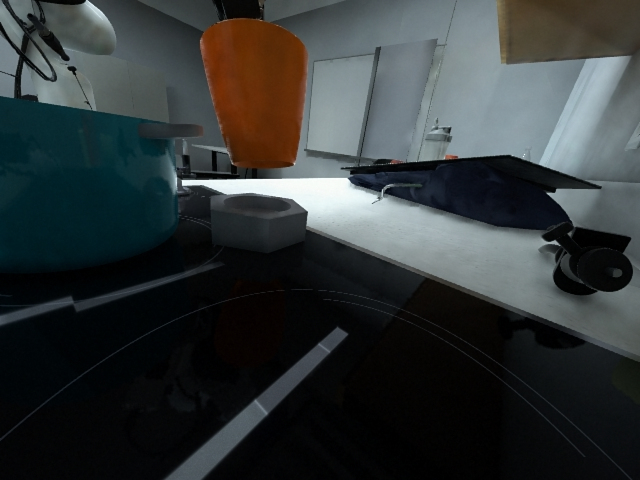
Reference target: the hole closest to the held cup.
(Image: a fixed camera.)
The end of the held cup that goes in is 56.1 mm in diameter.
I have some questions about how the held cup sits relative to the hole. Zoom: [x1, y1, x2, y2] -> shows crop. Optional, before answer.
[130, 20, 400, 290]
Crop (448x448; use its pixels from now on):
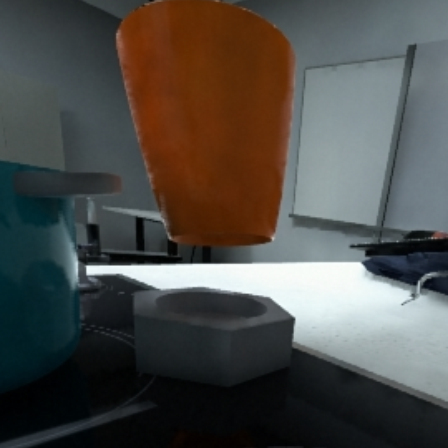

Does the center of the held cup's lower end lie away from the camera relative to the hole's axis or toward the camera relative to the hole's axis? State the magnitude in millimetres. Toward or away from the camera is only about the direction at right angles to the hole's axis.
Hard to tell from this view: somewhere between 7 mm toward and 8 mm away. A closer look or another angle would help.

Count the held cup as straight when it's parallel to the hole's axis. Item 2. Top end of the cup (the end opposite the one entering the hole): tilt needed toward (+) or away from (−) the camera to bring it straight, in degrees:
12.4°

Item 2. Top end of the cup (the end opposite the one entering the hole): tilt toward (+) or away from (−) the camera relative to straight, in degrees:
-12.4°

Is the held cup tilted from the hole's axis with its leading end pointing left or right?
right

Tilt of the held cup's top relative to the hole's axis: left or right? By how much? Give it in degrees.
left, 6.1 degrees
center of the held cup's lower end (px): (223, 240)
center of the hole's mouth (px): (213, 304)
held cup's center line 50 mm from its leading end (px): (215, 130)
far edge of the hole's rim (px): (214, 292)
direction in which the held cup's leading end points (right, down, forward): [0.02, 0.98, 0.19]
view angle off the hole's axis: 76.1 degrees
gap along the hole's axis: 33 mm
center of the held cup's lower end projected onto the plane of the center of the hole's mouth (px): (220, 305)
